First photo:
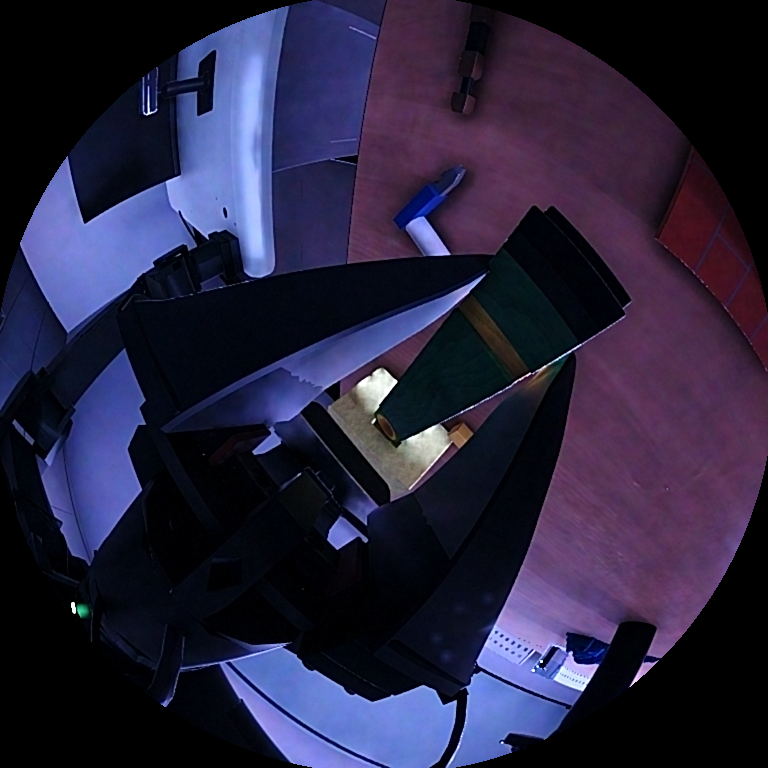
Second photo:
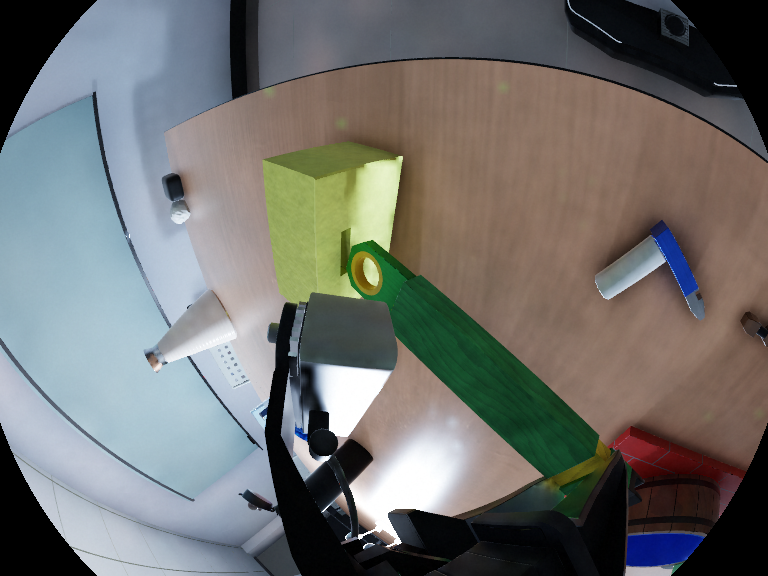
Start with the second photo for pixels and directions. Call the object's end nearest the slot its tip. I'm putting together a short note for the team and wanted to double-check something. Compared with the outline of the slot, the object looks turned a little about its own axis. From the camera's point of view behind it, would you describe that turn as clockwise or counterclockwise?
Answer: Clockwise
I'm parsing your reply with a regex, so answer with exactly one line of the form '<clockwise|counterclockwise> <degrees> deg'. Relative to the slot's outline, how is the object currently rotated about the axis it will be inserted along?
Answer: clockwise 8 deg
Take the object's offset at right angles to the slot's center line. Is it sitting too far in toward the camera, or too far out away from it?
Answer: Too far in toward the camera
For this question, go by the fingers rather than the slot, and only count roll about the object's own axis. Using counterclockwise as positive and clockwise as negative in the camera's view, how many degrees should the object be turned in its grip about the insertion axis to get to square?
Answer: +7°
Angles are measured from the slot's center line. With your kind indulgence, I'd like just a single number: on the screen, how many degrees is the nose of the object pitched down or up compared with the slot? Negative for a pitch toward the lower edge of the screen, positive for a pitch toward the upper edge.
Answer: +10°
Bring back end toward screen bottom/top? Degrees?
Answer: Toward screen top, 10°
